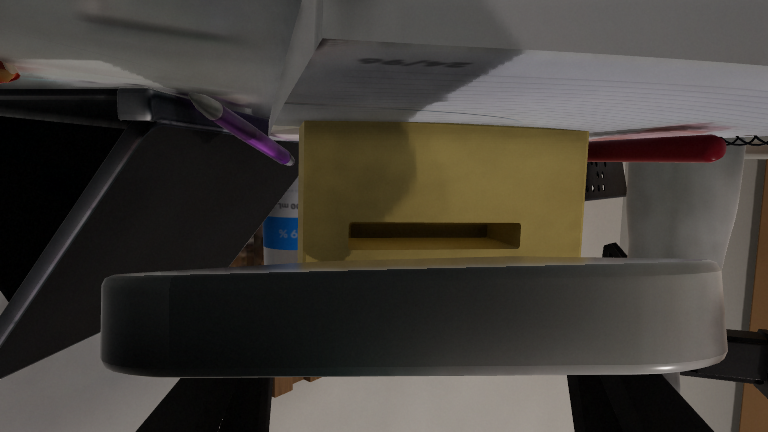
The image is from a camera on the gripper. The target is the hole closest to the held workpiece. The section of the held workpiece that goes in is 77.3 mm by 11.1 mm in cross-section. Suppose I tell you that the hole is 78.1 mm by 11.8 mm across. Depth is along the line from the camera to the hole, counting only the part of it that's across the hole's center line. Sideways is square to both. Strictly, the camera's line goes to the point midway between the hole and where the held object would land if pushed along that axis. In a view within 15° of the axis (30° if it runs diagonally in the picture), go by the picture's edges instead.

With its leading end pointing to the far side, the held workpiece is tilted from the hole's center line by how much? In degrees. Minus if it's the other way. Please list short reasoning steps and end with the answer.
Leading end at [418, 272]
50 mm back along its center line: [415, 277]
If it were straight, that would be at [463, 306]
The difference has a component of 52.1 px to the near side
At about 3.01 px/mm, that's 52.1 / 3.01 = 17.3 mm
Its tail end leans asin(17.3 / 50) = 20° that way, so its leading end points to the far side
Answer: +20
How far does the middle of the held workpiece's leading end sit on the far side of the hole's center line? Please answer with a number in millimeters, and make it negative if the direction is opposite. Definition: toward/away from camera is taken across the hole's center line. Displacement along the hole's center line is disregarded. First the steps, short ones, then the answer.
Leading end at [418, 272], hole at [437, 236]
Gap along the axis ≈ 11.4 mm
Pushed straight in, it lands at [410, 266]
Its miss has a component of 8.1 px to the near side
Scale that way ≈ 2.19 px/mm
Offset = 8.1 / 2.19 = 3.7 mm
Answer: -3.7
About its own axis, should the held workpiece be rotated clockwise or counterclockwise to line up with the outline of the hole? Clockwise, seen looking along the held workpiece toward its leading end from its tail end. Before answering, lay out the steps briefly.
Across its leading end, its midline runs from [344, 274] to [493, 270]
Matched to the hole, that would run from [344, 270] to [493, 273]
So it's rolled about 3° counterclockwise
Answer: clockwise
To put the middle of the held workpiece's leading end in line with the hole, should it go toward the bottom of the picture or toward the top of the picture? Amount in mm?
up, 17.3 mm
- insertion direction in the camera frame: [-0.21, -0.10, 0.97]
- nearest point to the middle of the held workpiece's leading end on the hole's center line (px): [446, 240]
